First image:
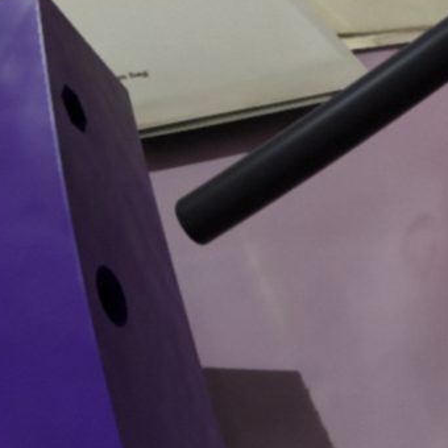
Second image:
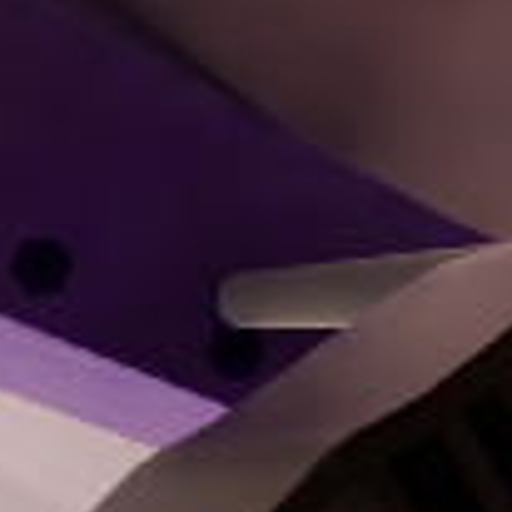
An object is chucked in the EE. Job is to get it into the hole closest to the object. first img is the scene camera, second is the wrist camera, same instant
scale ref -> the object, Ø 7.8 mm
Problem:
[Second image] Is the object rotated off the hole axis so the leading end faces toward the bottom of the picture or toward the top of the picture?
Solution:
Up
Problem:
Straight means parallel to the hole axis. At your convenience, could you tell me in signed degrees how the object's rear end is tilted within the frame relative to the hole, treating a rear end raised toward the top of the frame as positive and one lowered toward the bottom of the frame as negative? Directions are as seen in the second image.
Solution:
-3°
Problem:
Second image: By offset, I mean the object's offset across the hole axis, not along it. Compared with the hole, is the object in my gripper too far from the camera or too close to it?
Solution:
It's too close to the camera.
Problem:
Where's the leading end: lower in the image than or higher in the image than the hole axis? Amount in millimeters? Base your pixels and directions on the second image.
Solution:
Higher, 7.0 mm
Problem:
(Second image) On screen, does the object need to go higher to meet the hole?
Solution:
No
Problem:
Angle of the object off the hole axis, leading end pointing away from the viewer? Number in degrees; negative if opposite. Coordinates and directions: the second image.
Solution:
12
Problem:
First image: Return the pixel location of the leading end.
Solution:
[187, 225]
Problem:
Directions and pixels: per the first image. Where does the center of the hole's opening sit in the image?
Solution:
[112, 296]
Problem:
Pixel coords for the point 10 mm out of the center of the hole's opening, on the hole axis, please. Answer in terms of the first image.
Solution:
[175, 275]
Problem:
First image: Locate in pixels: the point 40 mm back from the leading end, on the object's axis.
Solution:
[413, 73]
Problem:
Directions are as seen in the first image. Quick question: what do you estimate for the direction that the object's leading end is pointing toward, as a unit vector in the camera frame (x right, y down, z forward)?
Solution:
[-0.81, 0.56, 0.16]
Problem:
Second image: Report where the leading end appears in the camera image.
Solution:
[242, 300]
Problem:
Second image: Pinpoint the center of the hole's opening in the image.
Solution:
[236, 349]
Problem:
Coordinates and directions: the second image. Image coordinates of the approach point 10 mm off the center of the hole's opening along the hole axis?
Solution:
[269, 345]
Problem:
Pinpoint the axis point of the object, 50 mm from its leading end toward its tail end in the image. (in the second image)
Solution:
[375, 293]
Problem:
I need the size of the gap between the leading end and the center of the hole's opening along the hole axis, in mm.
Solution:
12.8 mm
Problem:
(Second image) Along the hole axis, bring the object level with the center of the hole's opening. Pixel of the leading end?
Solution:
[201, 308]
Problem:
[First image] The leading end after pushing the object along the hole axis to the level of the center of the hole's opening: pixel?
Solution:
[112, 252]
